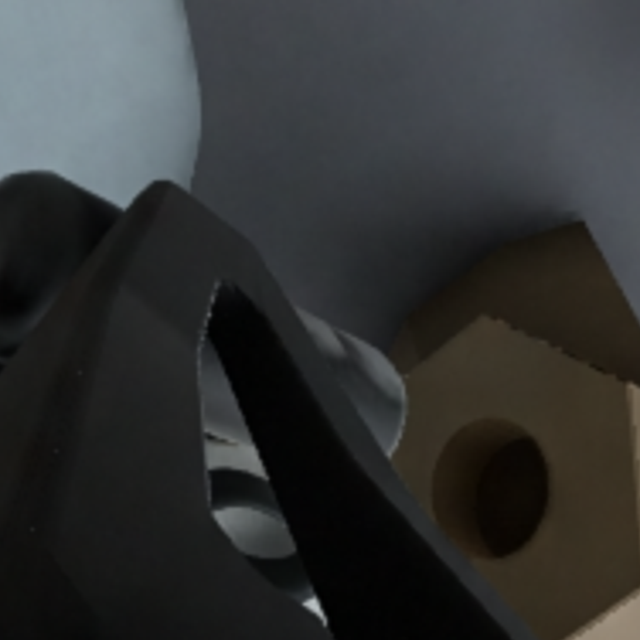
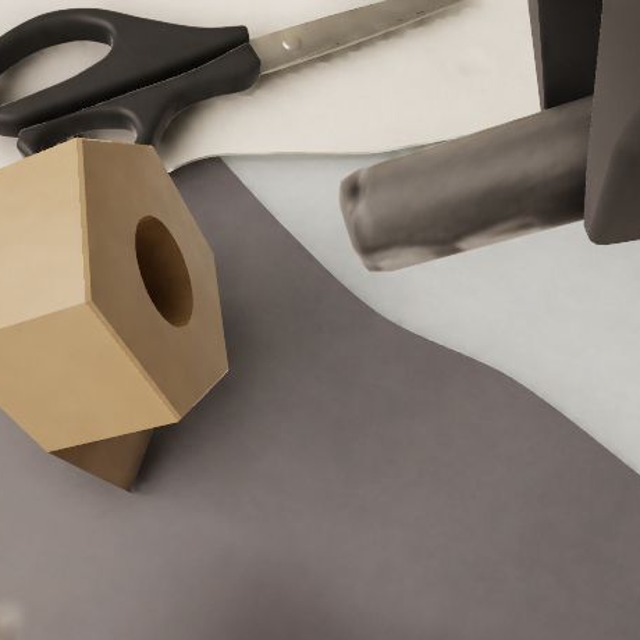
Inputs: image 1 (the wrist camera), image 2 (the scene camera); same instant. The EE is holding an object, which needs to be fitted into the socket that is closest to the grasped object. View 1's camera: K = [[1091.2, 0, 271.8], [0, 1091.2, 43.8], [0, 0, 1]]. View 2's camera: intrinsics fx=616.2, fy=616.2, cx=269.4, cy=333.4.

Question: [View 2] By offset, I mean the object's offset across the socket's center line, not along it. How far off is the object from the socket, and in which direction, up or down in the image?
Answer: 1.8 mm down
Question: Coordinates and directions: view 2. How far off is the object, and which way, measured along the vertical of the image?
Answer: 1.8 mm toward the bottom
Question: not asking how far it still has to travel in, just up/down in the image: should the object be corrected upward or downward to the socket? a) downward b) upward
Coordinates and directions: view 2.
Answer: b
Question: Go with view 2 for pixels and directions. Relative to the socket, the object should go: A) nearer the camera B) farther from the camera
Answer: A
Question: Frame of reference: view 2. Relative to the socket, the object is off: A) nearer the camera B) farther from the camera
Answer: B
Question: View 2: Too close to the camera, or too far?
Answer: Too far.
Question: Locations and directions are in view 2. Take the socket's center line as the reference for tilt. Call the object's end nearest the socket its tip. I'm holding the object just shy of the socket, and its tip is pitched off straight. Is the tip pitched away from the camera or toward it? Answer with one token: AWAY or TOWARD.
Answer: TOWARD
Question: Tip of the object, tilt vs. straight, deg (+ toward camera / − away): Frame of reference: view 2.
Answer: 3°
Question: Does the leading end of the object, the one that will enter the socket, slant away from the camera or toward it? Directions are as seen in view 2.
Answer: toward
